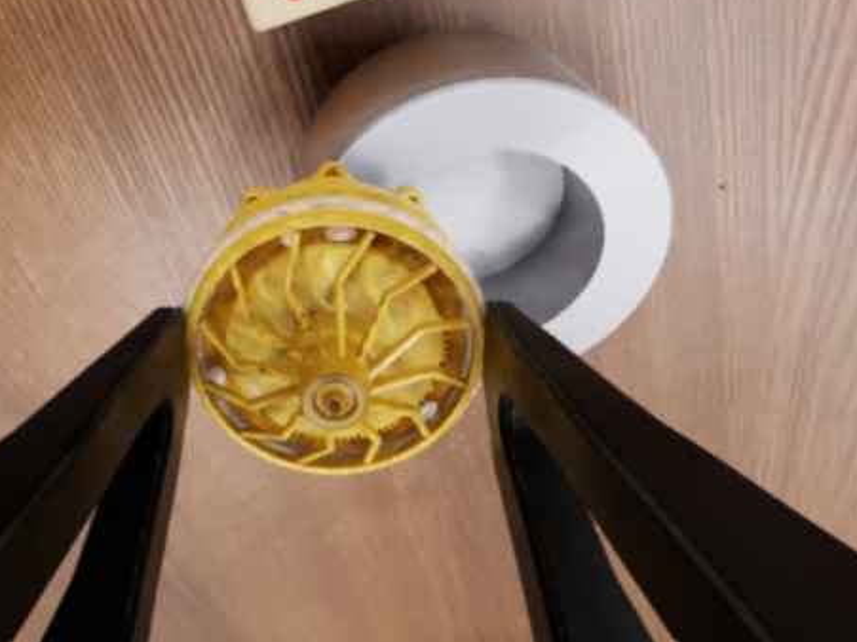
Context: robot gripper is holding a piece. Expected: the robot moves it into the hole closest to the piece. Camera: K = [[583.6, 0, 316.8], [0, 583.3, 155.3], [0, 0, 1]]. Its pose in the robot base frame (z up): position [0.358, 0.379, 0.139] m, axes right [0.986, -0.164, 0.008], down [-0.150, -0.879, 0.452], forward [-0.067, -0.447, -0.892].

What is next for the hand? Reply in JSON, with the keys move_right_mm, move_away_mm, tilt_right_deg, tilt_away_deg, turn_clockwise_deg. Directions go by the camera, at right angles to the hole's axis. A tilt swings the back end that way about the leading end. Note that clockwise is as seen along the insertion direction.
{"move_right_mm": 31.8, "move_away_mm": 10.2, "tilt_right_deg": -1, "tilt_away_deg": 11, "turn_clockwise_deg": 0}

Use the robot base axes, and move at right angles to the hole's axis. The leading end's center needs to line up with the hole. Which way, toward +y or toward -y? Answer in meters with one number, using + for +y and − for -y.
-0.0071

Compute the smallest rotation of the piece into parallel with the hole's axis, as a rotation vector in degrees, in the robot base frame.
[11, 0, 0]

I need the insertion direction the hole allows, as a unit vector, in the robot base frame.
[0.00, 0.00, -1.00]

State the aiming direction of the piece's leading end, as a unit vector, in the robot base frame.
[-0.01, -0.18, -0.98]
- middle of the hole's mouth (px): (483, 255)
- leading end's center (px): (331, 280)
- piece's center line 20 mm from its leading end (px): (333, 337)
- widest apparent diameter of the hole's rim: 244 px
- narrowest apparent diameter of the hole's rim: 190 px
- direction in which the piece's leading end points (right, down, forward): [0.01, -0.28, 0.96]
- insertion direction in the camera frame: [-0.01, -0.45, 0.89]

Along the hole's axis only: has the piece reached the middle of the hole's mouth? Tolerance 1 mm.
no
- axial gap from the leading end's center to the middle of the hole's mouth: 0.0100 m
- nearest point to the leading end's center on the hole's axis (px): (495, 285)
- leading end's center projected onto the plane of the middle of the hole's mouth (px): (330, 250)
